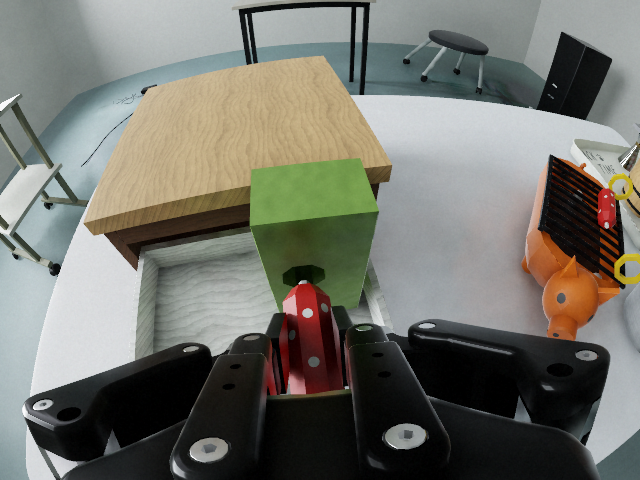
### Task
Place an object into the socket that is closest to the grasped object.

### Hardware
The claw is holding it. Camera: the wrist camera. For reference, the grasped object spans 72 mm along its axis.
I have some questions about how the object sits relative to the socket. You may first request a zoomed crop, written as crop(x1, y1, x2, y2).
crop(190, 220, 410, 440)
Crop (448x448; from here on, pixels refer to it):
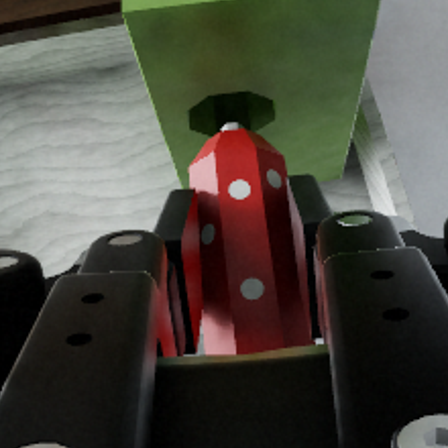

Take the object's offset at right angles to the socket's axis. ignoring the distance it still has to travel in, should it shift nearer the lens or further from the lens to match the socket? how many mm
further from the lens, 3.3 mm

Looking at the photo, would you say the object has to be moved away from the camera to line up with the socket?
Yes

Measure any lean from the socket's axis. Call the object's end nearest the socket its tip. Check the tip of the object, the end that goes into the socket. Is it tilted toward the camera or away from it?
Away from it

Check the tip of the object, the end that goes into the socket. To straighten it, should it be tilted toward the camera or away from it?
Toward the camera

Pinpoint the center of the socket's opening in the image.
(231, 116)

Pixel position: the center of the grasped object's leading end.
(232, 127)

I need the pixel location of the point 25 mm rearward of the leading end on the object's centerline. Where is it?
(243, 221)

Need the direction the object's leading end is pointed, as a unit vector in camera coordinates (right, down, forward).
[-0.13, -0.77, 0.62]

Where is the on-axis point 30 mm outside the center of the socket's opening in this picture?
(245, 227)

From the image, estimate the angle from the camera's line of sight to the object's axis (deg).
59.2

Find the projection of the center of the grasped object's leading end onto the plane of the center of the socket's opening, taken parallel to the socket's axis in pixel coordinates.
(230, 109)

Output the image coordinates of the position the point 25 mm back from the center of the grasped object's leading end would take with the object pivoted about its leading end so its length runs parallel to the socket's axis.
(244, 223)
